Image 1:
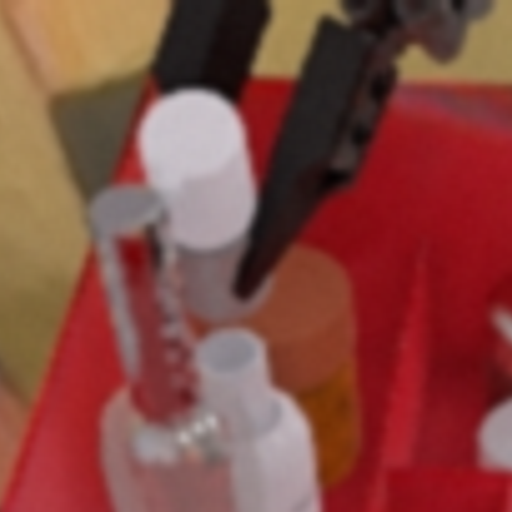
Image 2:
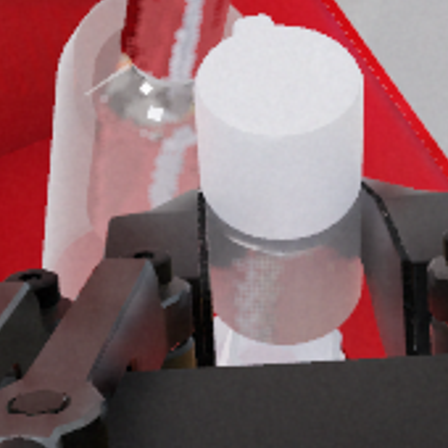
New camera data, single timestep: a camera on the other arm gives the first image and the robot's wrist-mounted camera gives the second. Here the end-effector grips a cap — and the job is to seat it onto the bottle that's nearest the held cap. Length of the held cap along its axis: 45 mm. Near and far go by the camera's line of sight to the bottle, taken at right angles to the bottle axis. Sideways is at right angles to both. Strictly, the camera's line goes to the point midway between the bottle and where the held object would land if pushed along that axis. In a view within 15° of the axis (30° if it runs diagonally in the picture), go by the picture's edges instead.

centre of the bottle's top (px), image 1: (227, 352)
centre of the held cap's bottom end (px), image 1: (224, 282)
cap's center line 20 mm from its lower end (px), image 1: (209, 219)
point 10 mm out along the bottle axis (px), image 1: (221, 317)
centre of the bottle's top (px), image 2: (285, 345)
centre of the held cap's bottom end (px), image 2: (283, 284)
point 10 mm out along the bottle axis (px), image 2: (295, 320)
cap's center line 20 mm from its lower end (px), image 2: (281, 198)
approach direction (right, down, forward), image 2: [-0.12, 0.62, 0.78]
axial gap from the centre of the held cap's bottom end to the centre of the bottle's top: 21.2 mm
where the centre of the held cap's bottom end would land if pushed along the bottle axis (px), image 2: (262, 340)
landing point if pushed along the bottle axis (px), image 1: (237, 359)
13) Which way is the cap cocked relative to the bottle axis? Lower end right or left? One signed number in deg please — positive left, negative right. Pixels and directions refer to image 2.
-13.8
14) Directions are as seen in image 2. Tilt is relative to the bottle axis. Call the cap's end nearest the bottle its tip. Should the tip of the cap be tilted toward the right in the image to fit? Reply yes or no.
no
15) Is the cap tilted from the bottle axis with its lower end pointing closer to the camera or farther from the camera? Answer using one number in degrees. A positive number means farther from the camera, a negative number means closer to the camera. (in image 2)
-9.3
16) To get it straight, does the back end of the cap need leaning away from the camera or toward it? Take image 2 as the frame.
Toward the camera
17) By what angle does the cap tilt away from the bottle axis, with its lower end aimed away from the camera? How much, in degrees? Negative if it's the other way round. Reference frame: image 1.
16.4
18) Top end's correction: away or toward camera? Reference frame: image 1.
away
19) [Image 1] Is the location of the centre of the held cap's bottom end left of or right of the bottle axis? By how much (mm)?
2.3 mm right
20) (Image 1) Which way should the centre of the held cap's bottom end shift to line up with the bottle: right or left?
left
